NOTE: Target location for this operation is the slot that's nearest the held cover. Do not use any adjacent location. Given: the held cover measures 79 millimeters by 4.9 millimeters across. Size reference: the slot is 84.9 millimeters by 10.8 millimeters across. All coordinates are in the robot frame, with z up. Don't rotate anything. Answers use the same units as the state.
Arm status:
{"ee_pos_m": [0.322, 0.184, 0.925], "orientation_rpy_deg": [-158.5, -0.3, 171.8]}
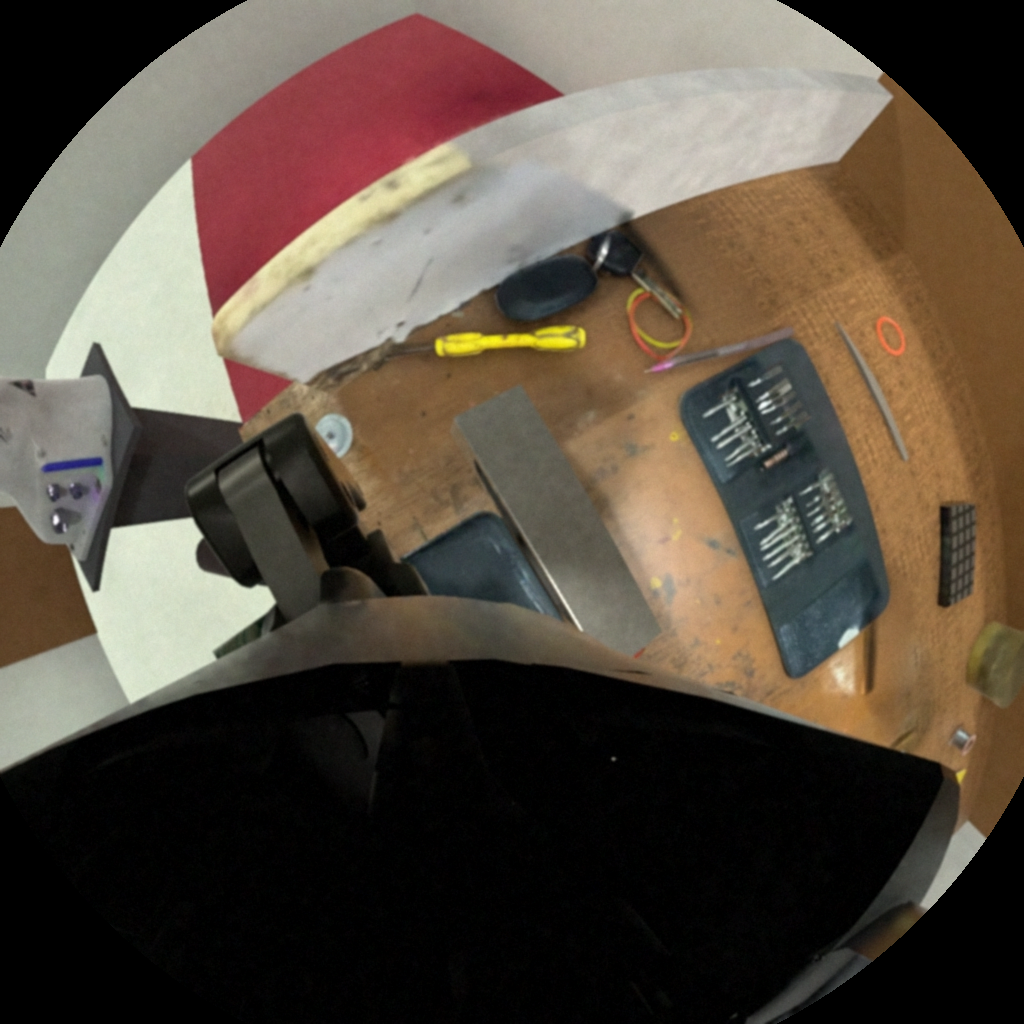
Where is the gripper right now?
[0.322, 0.184, 0.925]

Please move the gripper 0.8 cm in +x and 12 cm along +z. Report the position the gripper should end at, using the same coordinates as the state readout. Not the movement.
[0.330, 0.184, 1.045]
